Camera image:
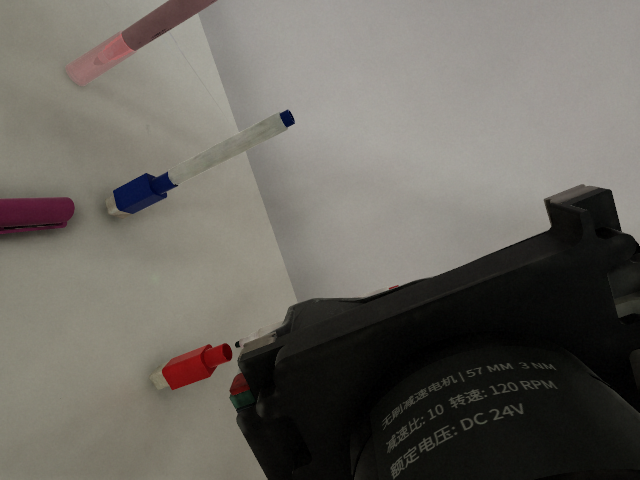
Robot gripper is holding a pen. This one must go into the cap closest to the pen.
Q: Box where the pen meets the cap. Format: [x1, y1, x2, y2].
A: [200, 300, 300, 400]
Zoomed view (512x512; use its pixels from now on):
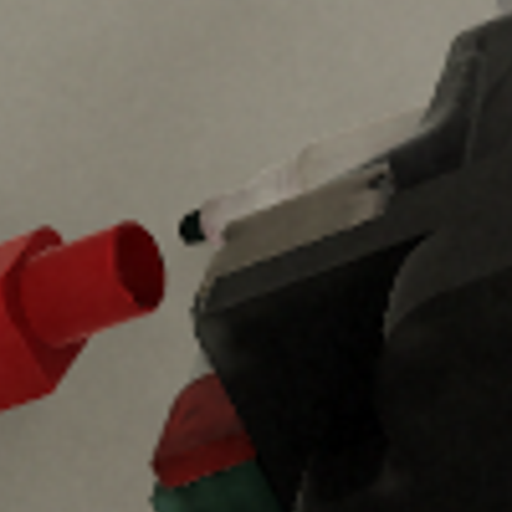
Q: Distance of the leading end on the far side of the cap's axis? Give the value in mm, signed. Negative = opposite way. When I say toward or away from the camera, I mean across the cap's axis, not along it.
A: 6.2
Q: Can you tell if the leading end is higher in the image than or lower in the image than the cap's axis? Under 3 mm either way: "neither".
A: neither
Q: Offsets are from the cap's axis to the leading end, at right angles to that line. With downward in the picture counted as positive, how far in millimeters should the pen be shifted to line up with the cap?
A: +1.6 mm
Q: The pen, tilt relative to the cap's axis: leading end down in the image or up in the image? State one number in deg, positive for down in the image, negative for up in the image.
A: -2
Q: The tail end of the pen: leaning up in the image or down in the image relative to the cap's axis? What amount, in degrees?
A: Down, 2°
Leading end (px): (181, 232)
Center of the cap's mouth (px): (139, 266)
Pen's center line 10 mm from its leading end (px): (270, 204)
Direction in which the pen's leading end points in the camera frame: [-0.91, 0.34, 0.25]
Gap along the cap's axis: 1.7 mm
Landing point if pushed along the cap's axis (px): (167, 238)
